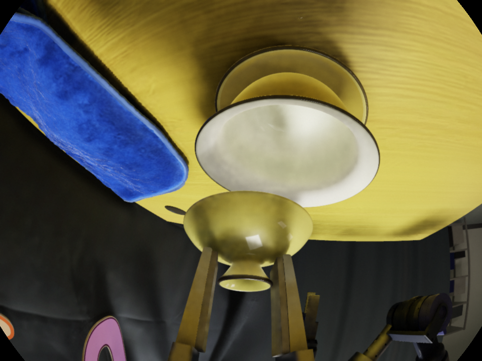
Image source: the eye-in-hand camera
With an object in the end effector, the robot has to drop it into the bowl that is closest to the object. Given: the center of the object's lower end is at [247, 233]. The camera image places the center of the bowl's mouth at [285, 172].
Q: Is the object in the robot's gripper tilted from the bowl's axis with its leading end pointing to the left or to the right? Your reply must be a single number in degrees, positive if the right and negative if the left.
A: -8
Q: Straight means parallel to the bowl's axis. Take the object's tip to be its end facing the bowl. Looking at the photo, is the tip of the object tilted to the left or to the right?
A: To the left.
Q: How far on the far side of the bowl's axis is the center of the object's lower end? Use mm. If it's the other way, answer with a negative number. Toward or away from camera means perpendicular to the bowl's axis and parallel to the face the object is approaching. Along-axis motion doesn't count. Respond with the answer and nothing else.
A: 31
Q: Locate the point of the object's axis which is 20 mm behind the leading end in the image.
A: [246, 264]
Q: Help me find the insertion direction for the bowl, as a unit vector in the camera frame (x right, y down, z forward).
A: [0.19, -0.87, 0.45]
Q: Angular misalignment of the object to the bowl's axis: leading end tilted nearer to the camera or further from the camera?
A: Further
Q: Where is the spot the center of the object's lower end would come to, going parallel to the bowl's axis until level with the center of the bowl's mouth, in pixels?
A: [254, 193]
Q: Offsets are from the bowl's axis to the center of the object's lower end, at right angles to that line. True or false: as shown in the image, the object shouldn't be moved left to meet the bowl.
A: True
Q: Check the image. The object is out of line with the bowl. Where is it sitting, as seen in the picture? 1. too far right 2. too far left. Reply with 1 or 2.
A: 2
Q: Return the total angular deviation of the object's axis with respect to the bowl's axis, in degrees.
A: 20
